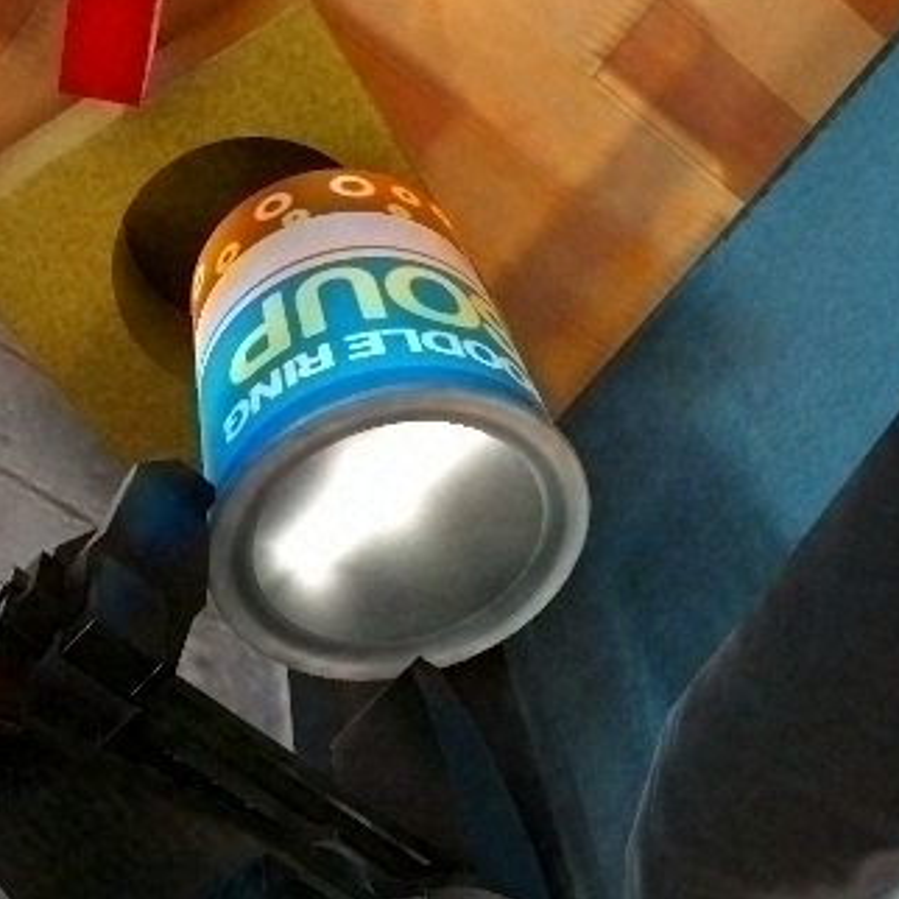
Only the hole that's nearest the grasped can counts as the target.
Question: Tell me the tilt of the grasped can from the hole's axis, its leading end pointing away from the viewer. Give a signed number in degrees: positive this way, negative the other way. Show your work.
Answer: If it were straight, the grasped can would be seen about 24° from end-on
It's seen about 33° from end-on
Its tail end leans 33 - 24 = 9° away from the viewer, so its leading end points toward the viewer
Answer: -9
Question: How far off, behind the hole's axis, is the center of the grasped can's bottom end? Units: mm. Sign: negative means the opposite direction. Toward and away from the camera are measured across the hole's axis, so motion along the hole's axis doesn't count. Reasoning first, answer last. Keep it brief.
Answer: Leading end at (330, 293), hole at (254, 272)
Gap along the axis ≈ 7.9 mm
Pushed straight in, it lands at (327, 280)
Its miss has a component of 22.2 px away from the viewer
Scale that way ≈ 3.92 px/mm
Offset = 22.2 / 3.92 = 5.7 mm
Answer: 5.7
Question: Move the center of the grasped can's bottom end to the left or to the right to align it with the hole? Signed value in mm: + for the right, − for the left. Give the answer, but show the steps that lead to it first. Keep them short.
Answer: Leading end at (330, 293), hole at (254, 272)
Gap along the axis ≈ 7.9 mm
Pushed straight in, it lands at (327, 280)
Its miss has a component of 70.2 px to the right
Scale that way ≈ 4.26 px/mm
Offset = 70.2 / 4.26 = 16.5 mm
Answer: -16.5
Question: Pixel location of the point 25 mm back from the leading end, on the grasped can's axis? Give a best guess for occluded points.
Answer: (348, 356)
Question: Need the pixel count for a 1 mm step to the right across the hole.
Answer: 4.3
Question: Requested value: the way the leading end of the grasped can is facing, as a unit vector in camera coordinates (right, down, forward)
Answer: [-0.16, -0.49, 0.85]
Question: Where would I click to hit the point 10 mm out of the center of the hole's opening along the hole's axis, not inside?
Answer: (256, 289)
